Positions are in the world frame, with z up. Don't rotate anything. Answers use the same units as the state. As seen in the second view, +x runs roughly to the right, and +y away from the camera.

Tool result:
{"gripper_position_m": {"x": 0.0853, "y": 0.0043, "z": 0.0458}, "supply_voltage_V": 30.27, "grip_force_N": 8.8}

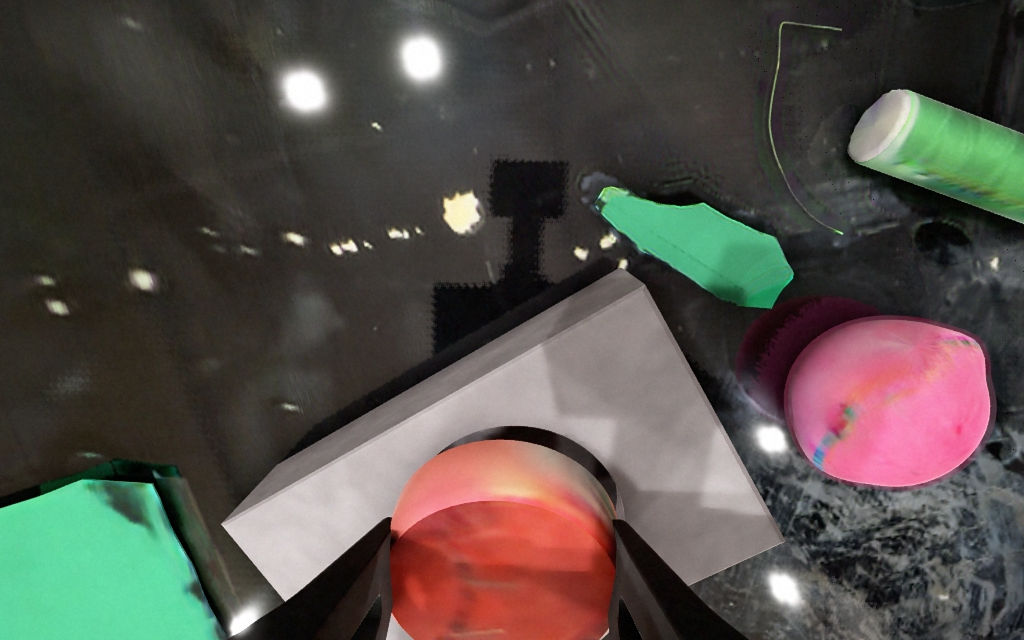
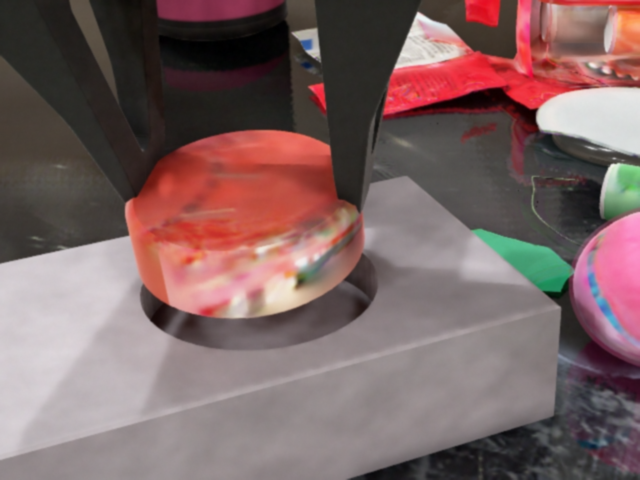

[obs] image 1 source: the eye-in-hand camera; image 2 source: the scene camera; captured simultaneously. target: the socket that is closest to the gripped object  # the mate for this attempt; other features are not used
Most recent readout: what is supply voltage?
30.27 V

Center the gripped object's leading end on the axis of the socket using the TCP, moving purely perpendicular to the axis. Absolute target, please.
{"x": 0.0870, "y": 0.0001, "z": 0.0458}
